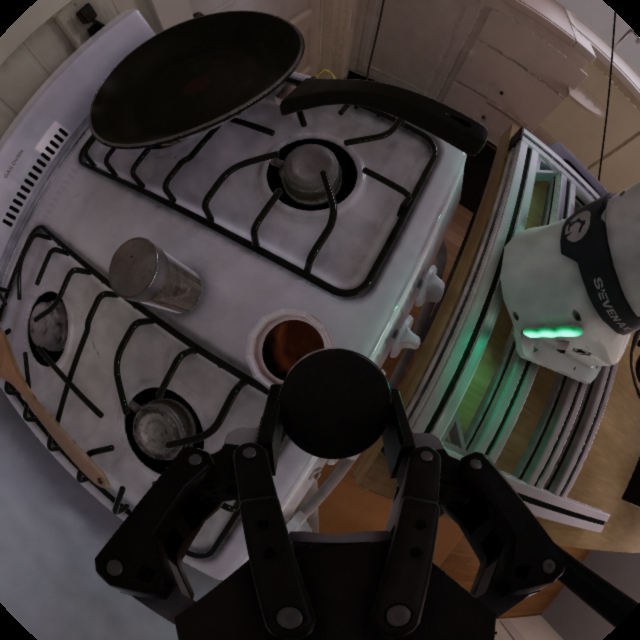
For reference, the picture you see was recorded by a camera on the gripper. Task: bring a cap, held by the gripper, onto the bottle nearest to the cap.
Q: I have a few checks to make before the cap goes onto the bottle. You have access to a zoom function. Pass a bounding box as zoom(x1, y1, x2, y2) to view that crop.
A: zoom(170, 230, 490, 550)
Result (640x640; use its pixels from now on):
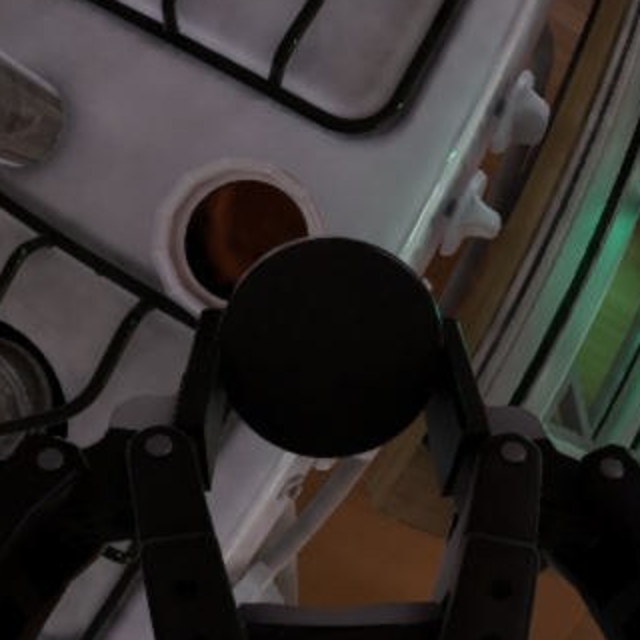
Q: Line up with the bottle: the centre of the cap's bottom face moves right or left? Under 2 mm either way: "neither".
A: Left
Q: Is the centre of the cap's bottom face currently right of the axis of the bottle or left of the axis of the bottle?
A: Right
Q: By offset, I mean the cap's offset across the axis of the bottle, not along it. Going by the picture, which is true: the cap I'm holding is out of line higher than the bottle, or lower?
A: lower
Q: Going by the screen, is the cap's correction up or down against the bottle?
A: The correction is up on the screen.
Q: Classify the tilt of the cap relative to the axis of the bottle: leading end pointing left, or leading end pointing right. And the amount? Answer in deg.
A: Left, 1°
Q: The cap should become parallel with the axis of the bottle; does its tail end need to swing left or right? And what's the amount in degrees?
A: Left, 1°
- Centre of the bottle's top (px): (235, 243)
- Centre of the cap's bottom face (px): (325, 337)
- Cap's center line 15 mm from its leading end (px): (331, 350)
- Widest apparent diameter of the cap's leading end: 204 px
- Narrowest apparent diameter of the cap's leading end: 197 px
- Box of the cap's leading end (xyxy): [222, 234, 426, 433]
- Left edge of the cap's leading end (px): (222, 337)
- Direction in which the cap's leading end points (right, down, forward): [-0.04, 0.08, 1.00]
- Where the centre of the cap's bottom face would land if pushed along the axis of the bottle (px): (324, 333)
